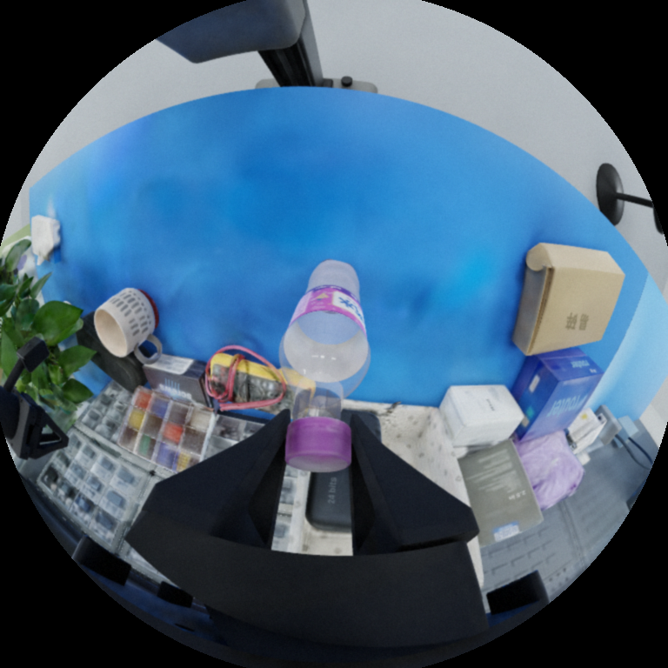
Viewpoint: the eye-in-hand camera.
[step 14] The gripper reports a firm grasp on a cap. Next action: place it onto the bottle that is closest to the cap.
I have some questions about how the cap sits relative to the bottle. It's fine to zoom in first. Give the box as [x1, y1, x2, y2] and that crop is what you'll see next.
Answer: [250, 360, 370, 480]
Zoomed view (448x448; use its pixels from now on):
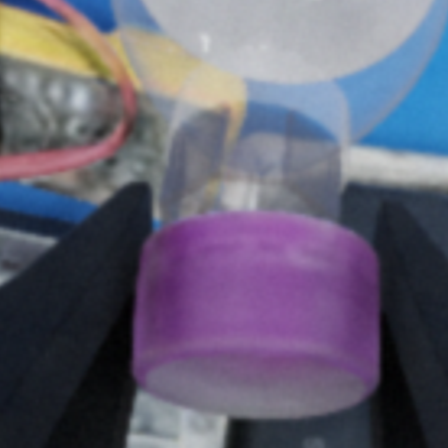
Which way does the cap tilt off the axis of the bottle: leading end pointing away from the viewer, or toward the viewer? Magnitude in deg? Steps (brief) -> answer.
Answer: Leading end at (259, 264)
10 mm back along its center line: (256, 337)
If it were straight, that would be at (252, 330)
The difference has a component of 7.7 px away from the viewer
At about 4.2 px/mm, that's 7.7 / 4.2 = 1.8 mm
Its rear end leans asin(1.8 / 10) = 10° that way, so its leading end points toward the viewer
Answer: toward, 10°
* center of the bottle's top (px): (247, 233)
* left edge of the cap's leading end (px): (140, 255)
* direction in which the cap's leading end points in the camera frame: [0.00, -0.66, 0.75]
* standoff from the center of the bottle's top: 5.2 mm
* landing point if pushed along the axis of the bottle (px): (262, 233)
